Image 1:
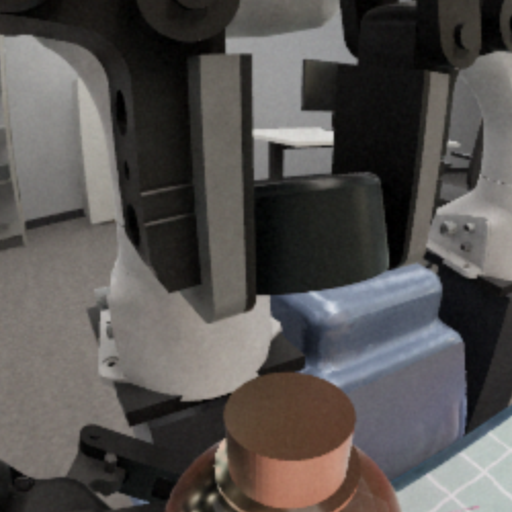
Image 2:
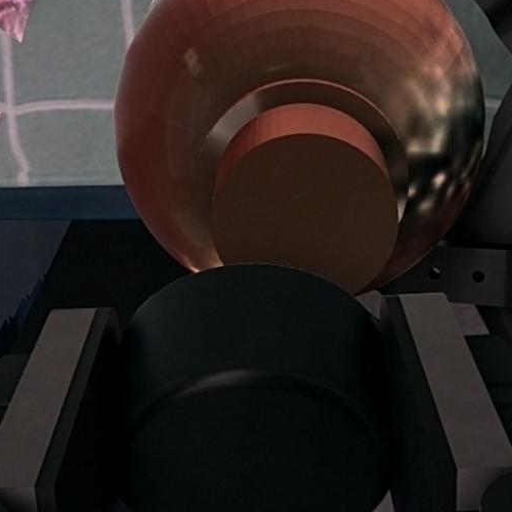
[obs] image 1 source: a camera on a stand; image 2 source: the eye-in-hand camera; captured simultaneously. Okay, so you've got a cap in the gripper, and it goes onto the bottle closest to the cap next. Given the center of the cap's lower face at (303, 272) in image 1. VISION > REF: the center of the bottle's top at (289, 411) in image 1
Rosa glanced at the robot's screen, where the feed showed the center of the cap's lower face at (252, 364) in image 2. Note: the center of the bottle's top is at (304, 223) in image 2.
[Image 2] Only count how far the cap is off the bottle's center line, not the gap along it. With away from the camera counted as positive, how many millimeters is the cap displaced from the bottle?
7.6 mm
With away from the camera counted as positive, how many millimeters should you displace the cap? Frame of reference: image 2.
-7.6 mm
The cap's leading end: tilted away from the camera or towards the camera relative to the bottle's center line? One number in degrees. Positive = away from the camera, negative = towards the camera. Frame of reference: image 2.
-15
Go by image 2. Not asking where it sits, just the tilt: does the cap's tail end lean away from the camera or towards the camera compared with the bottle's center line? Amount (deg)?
Away, 15°
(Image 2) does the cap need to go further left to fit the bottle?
no
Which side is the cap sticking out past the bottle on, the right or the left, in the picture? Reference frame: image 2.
left
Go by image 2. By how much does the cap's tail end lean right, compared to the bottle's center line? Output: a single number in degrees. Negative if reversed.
1
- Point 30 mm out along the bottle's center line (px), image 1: (295, 262)
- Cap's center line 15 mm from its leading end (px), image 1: (292, 189)
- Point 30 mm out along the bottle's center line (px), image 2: (311, 329)
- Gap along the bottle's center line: 24.1 mm
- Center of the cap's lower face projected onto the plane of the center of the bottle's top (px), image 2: (256, 275)
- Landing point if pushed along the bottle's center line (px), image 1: (298, 379)
